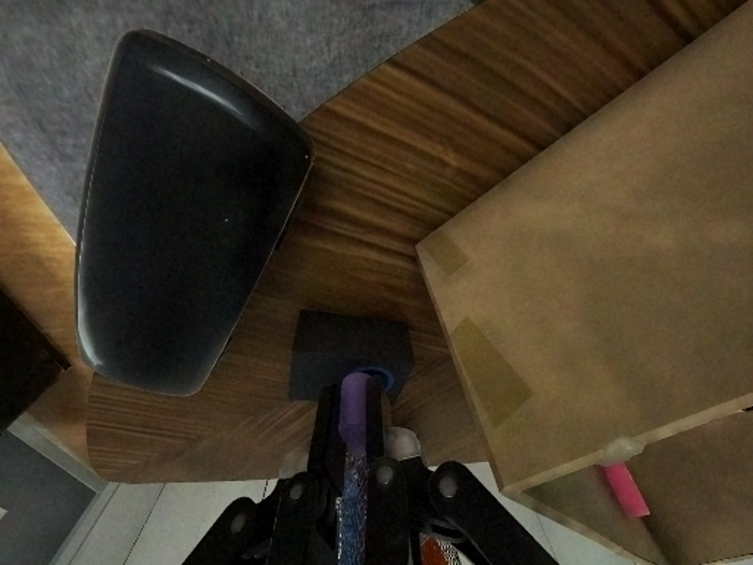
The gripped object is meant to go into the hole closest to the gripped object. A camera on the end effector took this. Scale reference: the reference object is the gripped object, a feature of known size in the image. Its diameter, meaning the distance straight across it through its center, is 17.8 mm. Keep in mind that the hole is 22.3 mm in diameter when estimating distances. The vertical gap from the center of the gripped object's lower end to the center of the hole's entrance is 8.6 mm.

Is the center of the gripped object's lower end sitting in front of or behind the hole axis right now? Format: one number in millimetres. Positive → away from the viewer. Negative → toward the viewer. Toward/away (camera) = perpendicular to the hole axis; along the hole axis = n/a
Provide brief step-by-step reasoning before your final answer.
Leading end at (358, 383), hole at (369, 382)
Gap along the axis ≈ 8.6 mm
Pushed straight in, it lands at (358, 368)
Its miss has a component of 14.2 px toward the viewer
Scale that way ≈ 1.15 px/mm
Offset = 14.2 / 1.15 = 12.3 mm
Answer: -12.3
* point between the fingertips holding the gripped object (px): (356, 394)
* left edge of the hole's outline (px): (349, 383)
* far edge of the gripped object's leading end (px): (359, 393)
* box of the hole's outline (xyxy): [349, 369, 389, 394]
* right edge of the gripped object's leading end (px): (375, 382)
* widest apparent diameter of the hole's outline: 40 px
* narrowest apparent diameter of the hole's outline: 24 px
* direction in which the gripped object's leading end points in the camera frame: [-0.04, -0.54, 0.84]
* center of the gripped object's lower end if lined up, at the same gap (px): (370, 396)
